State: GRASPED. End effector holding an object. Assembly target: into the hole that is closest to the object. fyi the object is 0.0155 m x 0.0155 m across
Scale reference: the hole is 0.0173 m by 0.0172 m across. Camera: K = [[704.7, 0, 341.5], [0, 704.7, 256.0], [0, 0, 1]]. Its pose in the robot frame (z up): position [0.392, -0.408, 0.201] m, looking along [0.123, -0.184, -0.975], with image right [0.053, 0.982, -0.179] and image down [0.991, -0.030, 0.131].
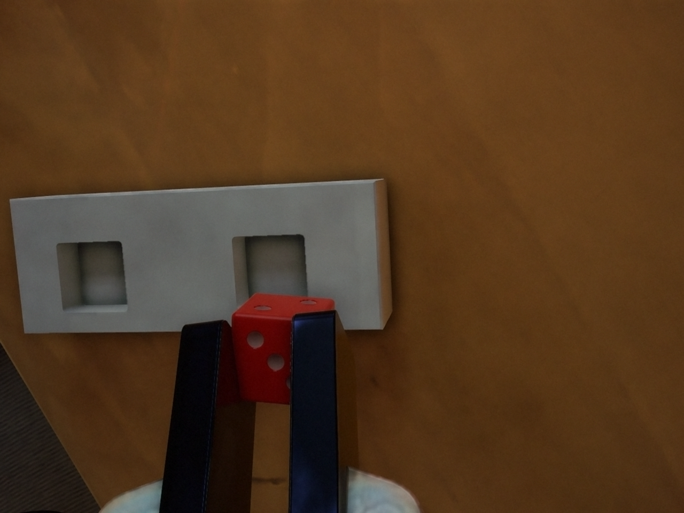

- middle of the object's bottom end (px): [293, 334]
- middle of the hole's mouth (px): [269, 272]
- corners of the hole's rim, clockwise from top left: [231, 236], [304, 234], [308, 308], [236, 310]
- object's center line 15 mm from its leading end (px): [275, 360]
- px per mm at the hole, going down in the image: 4.3
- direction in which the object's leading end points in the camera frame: [0.13, -0.18, 0.98]
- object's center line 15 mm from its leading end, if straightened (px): [271, 356]
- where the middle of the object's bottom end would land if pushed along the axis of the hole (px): [324, 304]

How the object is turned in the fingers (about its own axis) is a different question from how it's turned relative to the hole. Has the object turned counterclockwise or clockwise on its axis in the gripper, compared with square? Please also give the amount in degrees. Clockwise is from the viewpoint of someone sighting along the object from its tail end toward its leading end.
clockwise, 10°

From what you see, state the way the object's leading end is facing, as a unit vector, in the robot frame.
[-0.05, -0.05, -1.00]

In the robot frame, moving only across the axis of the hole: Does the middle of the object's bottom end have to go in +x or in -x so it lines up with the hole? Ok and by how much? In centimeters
-x, 0.8 cm

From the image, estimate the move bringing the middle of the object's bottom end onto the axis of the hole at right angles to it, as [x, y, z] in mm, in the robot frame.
[-7.7, -12.4, 0.0]

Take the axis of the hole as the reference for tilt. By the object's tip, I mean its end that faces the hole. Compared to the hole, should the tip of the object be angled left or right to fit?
Right.

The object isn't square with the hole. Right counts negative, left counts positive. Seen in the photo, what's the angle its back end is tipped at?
-3°

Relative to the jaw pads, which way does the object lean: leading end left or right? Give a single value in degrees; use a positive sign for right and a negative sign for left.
1

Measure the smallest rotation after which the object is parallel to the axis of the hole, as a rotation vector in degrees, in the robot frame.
[3, -3, 0]

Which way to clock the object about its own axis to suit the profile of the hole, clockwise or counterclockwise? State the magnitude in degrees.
counterclockwise, 6°

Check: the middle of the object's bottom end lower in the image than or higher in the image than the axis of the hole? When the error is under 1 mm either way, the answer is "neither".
lower

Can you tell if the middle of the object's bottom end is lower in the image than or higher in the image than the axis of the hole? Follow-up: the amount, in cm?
lower, 0.7 cm

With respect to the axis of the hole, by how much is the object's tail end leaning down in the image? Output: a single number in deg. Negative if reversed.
3

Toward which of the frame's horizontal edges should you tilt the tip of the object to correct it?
Toward the bottom edge

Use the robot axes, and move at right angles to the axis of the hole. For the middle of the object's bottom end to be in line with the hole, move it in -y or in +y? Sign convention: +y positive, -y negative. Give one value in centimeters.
-1.2
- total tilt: 4°
